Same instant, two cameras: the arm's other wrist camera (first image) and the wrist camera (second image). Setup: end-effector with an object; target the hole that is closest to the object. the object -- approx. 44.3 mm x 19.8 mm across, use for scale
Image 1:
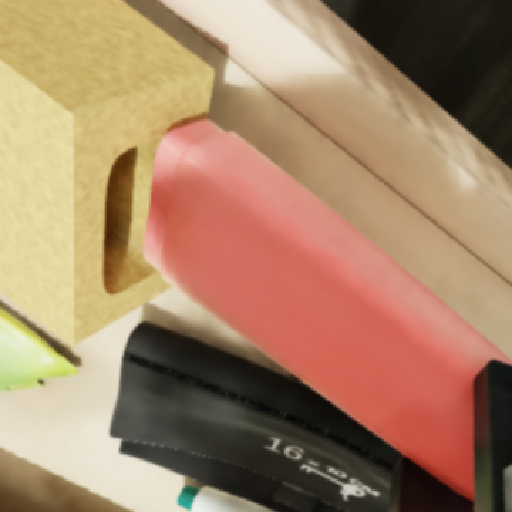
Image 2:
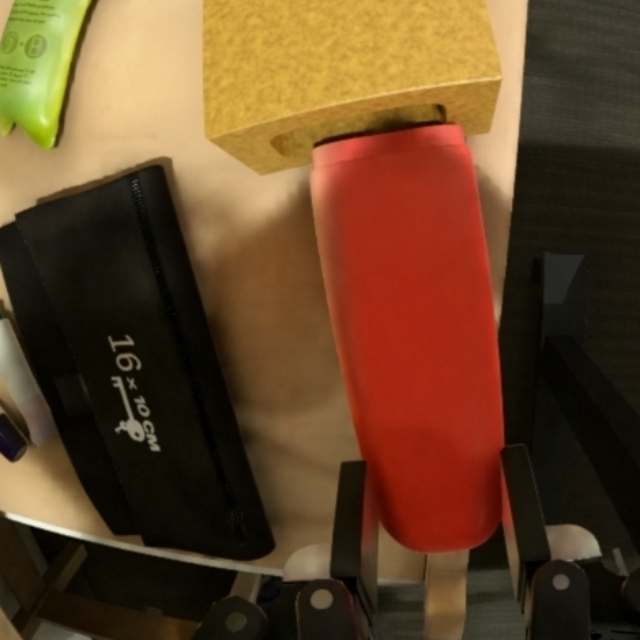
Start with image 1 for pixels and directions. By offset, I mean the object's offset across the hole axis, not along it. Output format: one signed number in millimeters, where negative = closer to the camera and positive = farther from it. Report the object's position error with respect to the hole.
1
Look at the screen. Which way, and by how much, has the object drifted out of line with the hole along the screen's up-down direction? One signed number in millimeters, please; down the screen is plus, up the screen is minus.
-10 mm
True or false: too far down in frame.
False
